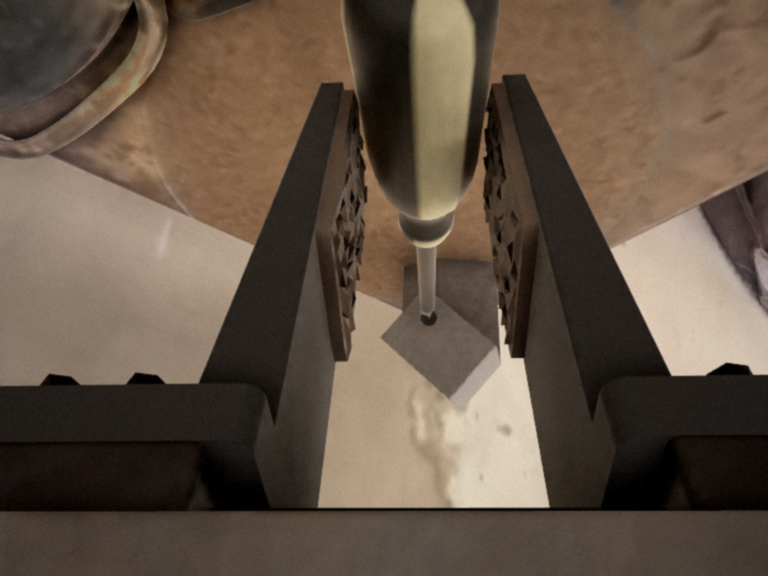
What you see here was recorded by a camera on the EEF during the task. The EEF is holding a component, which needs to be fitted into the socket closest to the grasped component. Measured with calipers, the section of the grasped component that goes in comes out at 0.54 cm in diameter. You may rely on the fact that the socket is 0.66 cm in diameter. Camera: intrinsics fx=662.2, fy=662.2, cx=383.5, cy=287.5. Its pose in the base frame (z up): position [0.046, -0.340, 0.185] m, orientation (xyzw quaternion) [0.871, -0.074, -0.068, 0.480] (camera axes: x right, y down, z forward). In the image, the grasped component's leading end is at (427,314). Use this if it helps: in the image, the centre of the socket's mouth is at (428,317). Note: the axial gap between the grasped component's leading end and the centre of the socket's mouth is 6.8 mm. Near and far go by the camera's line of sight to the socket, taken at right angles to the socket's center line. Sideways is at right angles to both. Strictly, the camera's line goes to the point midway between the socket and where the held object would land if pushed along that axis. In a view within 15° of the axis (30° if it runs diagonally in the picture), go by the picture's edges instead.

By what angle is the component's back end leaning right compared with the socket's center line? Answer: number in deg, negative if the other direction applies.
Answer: +7
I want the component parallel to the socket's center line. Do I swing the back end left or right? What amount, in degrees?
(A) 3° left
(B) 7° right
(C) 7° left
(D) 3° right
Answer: C
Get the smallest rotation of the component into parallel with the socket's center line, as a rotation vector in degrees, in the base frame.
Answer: [0, -2, 7]
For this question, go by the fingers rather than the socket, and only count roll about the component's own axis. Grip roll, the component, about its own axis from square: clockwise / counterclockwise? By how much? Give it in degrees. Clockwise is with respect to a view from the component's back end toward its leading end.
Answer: clockwise, 28°
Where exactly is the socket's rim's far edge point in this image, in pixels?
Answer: (424,310)
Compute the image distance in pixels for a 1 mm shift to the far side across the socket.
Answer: 2.5
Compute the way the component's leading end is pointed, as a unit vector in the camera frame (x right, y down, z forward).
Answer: [0.07, 0.27, 0.96]
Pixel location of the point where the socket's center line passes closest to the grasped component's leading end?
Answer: (426,313)
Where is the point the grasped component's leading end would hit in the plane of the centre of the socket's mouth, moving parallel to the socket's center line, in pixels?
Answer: (429,318)
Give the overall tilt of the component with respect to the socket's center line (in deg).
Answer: 8°
